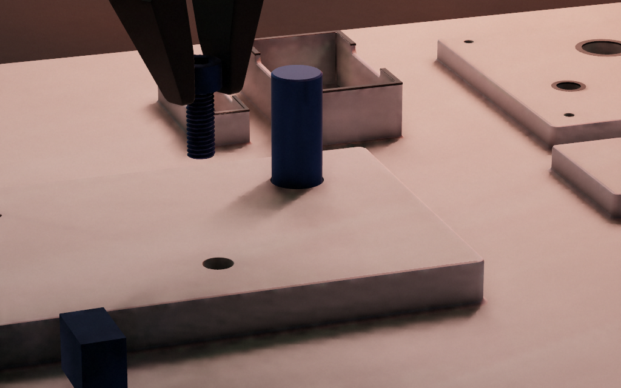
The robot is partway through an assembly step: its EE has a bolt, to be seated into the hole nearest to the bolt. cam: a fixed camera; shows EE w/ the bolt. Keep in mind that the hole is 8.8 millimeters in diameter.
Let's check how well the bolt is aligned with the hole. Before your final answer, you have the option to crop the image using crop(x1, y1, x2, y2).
crop(20, 20, 320, 320)
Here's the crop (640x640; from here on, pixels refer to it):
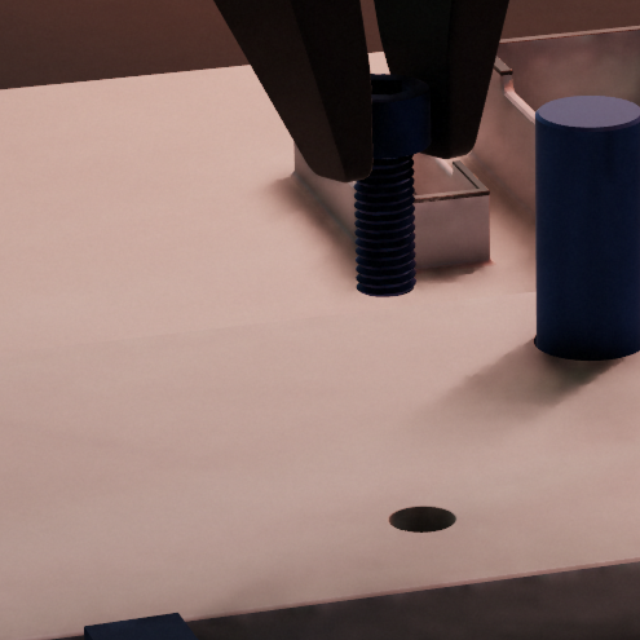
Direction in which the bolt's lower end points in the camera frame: [0.00, 0.93, 0.36]
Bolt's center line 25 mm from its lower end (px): [382, 111]
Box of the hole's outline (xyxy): [389, 506, 455, 531]
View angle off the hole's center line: 67.5°
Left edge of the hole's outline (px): [389, 519]
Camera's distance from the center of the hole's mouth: 70.2 cm
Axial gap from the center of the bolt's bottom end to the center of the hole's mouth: 32.1 mm
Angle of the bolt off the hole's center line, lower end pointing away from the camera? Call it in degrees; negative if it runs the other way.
-0.1
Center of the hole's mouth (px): [422, 518]
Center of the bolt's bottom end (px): [386, 288]
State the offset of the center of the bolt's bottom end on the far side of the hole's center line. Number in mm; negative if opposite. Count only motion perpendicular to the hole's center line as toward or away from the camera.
+3.7
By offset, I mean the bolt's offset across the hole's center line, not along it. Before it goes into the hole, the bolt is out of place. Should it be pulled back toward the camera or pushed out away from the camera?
Pulled back
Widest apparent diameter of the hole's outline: 66 px
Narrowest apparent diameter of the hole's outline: 25 px
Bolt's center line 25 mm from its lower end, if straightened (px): [383, 111]
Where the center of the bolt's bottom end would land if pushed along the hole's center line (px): [390, 508]
